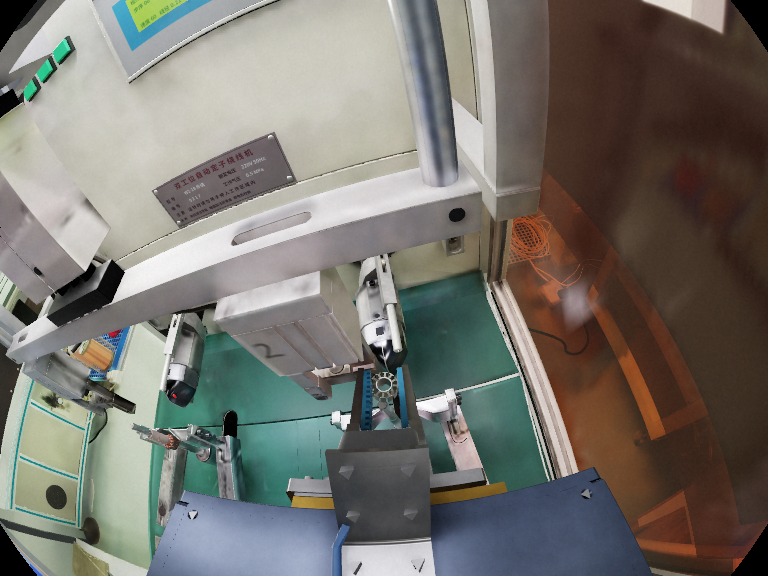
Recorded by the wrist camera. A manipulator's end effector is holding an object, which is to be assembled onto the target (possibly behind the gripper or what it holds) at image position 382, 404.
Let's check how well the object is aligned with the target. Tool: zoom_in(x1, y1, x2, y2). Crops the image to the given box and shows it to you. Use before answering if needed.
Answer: zoom_in(330, 350, 430, 450)
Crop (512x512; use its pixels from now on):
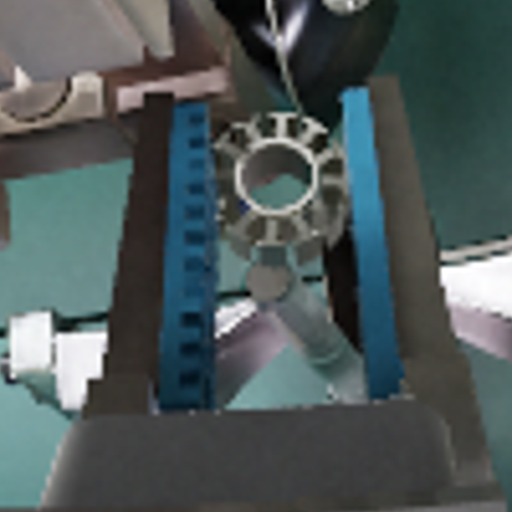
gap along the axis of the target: 16 mm
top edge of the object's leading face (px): (279, 142)
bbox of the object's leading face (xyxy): [211, 142, 348, 270]
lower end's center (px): (279, 205)
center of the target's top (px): (267, 279)
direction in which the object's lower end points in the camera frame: [0.04, 0.61, 0.79]
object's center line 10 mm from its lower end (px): (276, 179)
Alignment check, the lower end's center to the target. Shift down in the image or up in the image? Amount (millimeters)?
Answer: 5 mm down
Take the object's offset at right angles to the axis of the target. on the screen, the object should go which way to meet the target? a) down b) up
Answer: a
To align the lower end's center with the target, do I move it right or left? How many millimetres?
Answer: 5 mm left
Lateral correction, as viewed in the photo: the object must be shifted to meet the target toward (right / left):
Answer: Left
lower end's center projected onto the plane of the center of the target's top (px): (304, 241)
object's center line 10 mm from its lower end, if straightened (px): (262, 180)
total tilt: 10°
